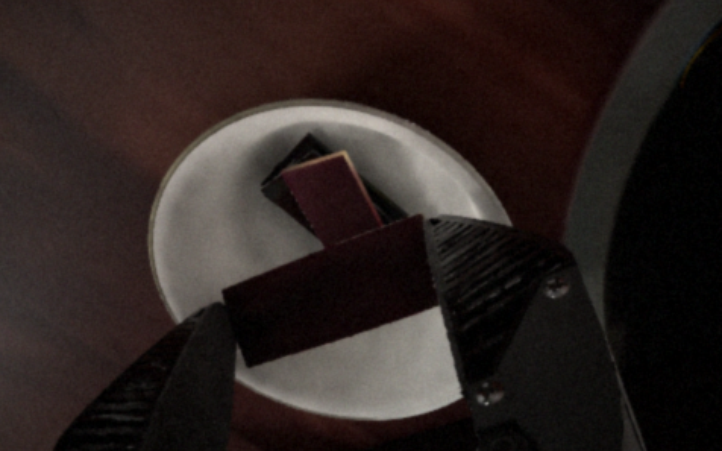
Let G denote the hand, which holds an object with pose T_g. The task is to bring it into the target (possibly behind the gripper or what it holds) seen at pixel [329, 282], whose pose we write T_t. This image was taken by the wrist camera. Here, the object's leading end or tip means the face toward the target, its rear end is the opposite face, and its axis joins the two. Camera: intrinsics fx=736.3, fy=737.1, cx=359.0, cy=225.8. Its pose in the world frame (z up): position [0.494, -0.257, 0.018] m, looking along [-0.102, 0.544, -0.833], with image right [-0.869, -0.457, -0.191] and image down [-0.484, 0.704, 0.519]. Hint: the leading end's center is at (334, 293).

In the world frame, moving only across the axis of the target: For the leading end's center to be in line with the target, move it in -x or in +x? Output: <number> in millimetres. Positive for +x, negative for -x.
1
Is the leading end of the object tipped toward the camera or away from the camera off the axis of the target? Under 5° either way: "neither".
away
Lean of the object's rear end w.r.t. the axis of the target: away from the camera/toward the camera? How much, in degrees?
toward, 26°
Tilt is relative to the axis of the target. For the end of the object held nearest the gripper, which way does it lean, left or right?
left
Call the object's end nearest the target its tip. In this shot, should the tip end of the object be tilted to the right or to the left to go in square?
It should be tilted to the left.
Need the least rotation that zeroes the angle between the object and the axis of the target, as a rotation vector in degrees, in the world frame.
[-24, -14, 0]
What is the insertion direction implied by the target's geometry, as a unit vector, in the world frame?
[0.00, 0.00, -1.00]
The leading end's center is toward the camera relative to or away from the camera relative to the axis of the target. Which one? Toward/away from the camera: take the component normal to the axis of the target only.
toward
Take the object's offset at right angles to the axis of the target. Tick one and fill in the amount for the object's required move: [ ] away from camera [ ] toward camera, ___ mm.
Away from camera, 9 mm
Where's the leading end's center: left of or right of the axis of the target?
right
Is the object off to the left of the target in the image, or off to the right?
It's off to the right.
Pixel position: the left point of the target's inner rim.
(162, 219)
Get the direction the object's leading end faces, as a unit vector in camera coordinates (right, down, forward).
[0.19, -0.06, 0.98]
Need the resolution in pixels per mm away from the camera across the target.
2.7
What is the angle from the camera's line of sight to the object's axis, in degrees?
16°
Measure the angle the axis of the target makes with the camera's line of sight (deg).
38°
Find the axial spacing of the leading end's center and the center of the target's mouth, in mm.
15 mm
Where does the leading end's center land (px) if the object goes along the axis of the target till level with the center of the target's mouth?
(346, 261)
